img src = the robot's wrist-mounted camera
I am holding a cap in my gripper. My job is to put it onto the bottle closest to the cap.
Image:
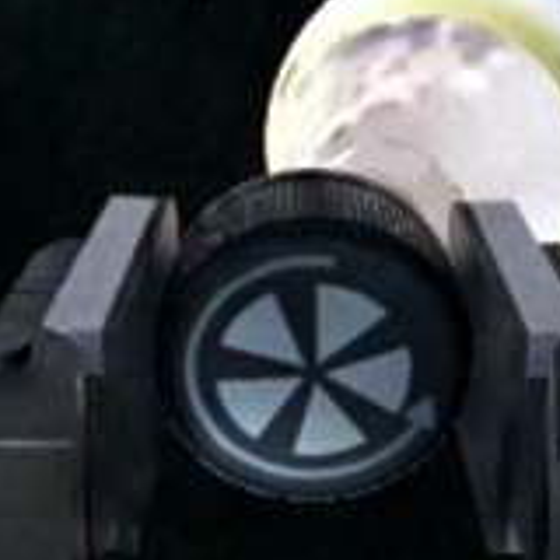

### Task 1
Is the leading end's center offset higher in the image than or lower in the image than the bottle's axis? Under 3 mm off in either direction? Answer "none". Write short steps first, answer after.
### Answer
Leading end at (311, 304), bottle at (359, 253)
Gap along the axis ≈ 28.8 mm
Pushed straight on, it lands at (378, 219)
Its miss has a component of 36.1 px toward the top of the picture
Scale that way ≈ 6.97 px/mm
Offset = 36.1 / 6.97 = 5.2 mm
Final answer: higher
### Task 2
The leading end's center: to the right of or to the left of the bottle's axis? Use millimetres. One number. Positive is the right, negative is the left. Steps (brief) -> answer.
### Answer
Leading end at (311, 304), bottle at (359, 253)
Gap along the axis ≈ 28.8 mm
Pushed straight on, it lands at (378, 219)
Its miss has a component of 18.7 px to the right
Scale that way ≈ 7.26 px/mm
Offset = 18.7 / 7.26 = 2.6 mm
Final answer: 2.6
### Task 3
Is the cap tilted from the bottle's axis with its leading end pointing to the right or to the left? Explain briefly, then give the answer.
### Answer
Leading end at (311, 304)
10 mm back along its center line: (312, 345)
If it were straight, that would be at (280, 343)
The difference has a component of 30.7 px to the right
At about 9.47 px/mm, that's 30.7 / 9.47 = 3.2 mm
Its back end leans asin(3.2 / 10) = 19° that way, so its leading end points to the left
Final answer: left
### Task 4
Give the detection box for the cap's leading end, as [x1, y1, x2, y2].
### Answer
[167, 167, 455, 428]
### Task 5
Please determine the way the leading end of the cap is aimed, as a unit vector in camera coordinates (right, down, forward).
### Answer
[0.00, -0.21, 0.98]
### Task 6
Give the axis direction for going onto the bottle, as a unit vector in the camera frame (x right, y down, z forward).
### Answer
[0.32, -0.20, 0.93]
